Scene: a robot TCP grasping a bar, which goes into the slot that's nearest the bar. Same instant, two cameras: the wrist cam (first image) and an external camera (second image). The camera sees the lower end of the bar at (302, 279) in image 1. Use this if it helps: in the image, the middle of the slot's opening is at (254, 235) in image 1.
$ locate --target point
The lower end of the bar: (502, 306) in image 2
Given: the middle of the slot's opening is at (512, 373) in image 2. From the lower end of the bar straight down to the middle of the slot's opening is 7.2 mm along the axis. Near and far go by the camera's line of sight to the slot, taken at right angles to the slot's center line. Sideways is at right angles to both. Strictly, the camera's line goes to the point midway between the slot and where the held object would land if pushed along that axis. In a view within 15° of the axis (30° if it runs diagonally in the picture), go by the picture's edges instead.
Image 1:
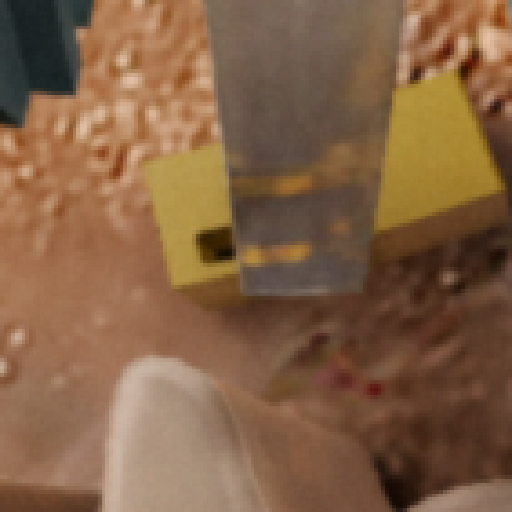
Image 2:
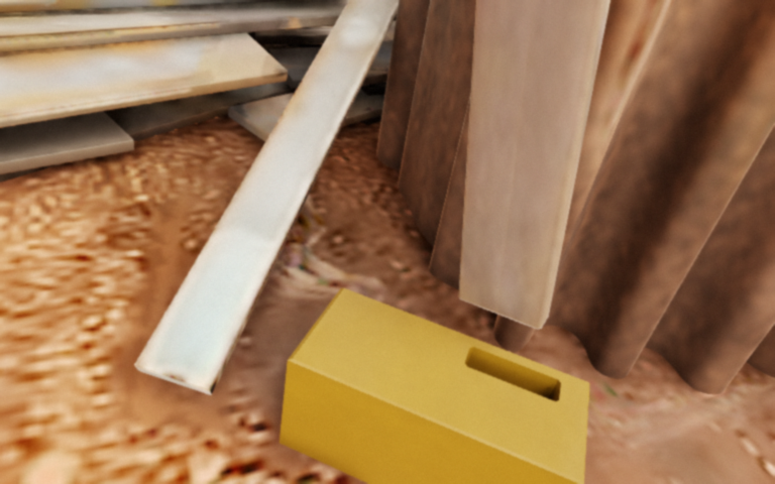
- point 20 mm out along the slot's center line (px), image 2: (542, 307)
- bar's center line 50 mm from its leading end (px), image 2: (527, 105)
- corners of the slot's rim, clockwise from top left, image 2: (470, 345), (561, 380), (558, 402), (464, 365)
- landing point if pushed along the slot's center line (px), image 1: (309, 285)

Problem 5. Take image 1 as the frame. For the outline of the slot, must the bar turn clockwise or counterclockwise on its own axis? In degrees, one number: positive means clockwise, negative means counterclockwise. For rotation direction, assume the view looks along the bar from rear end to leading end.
-13.0

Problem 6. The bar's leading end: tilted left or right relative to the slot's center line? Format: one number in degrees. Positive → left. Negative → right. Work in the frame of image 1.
+9.3

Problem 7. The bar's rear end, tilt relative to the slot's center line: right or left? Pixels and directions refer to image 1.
right
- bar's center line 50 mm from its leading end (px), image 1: (303, 180)
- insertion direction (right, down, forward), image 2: [-0.17, 0.81, 0.56]

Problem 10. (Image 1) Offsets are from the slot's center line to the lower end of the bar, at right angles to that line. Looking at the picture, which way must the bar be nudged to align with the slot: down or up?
Up
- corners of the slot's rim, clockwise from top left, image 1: (194, 234), (306, 203), (316, 235), (202, 266)

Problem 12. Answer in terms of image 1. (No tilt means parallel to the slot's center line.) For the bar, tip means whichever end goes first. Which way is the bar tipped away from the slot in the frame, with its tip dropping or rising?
dropping
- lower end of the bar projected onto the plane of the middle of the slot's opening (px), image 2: (493, 327)
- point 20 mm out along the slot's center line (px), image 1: (231, 212)
